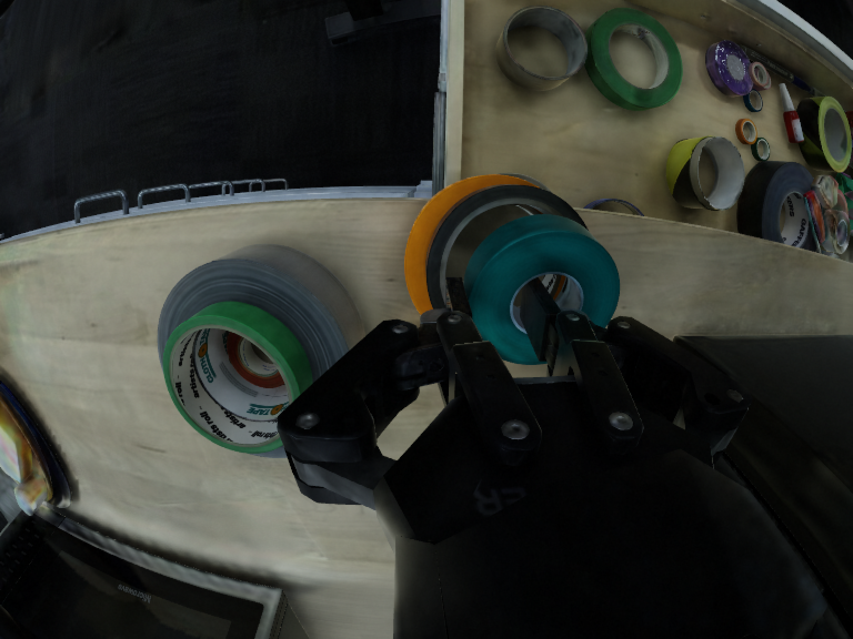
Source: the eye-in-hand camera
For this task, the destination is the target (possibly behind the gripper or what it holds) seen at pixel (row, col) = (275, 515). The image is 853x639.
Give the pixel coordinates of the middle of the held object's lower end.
(536, 283)

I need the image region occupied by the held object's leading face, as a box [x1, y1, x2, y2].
[463, 213, 604, 340]

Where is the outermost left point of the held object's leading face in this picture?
(463, 283)

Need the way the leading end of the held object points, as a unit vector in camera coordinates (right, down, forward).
[-0.02, -0.59, 0.81]

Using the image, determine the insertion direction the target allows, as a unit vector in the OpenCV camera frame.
[0.00, -0.35, 0.94]

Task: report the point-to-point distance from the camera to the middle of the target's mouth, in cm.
20.1 cm

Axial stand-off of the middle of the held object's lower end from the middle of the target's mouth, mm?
14.8 mm

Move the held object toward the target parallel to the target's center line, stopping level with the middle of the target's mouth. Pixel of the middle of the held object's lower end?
(529, 275)

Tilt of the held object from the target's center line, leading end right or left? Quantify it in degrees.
left, 1°

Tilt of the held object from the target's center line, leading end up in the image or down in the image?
up

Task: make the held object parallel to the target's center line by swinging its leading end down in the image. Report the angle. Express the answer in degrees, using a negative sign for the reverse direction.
15

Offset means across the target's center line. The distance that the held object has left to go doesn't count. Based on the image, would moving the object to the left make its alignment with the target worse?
No

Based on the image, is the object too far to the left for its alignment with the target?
No
